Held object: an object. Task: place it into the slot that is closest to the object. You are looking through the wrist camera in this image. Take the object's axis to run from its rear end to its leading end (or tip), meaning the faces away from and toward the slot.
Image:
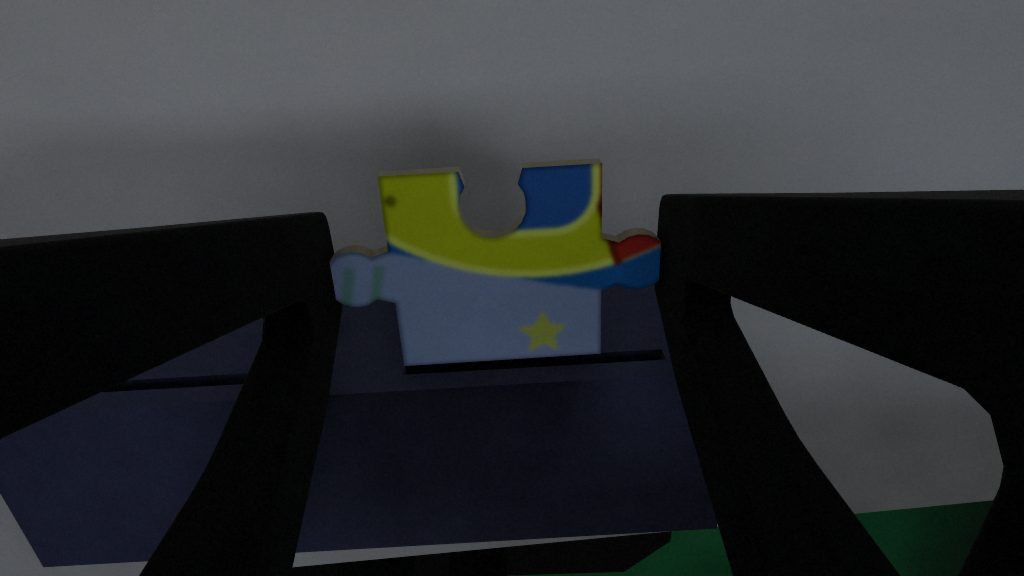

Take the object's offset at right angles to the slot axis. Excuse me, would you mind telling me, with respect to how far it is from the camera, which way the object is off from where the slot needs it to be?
Too near the camera

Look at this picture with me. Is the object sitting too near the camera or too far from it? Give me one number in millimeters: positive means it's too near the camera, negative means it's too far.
+19.0 mm

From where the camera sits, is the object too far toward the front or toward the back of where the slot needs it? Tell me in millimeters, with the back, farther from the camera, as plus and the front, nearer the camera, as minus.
-19.0 mm

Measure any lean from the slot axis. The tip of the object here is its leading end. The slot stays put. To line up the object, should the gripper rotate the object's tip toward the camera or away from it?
Rotate the tip 3° away from the camera.

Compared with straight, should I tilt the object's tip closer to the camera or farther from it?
Farther from the camera.

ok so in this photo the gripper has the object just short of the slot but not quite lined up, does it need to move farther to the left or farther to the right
farther to the right

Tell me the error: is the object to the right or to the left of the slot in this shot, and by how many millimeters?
To the left, 5.1 millimeters
